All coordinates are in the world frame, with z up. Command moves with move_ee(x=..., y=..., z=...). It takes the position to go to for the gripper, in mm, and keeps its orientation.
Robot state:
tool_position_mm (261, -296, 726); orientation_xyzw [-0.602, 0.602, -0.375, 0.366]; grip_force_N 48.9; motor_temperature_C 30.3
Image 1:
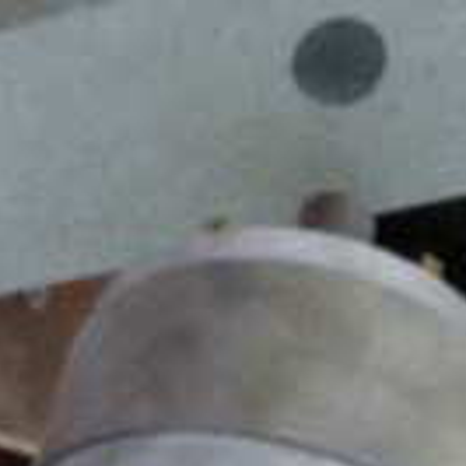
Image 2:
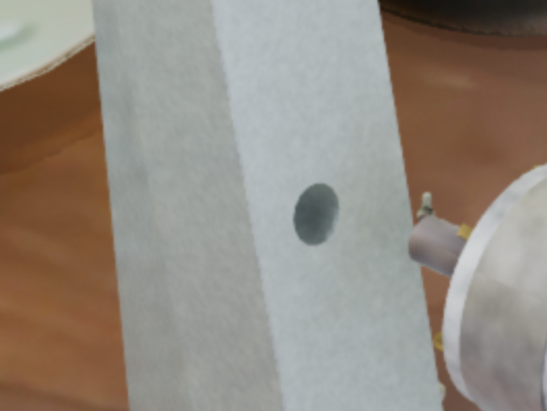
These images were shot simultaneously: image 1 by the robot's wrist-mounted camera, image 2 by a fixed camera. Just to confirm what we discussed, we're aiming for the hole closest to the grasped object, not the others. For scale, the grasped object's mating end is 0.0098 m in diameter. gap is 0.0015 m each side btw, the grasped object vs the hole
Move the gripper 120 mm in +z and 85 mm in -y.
move_ee(x=261, y=-381, z=846)
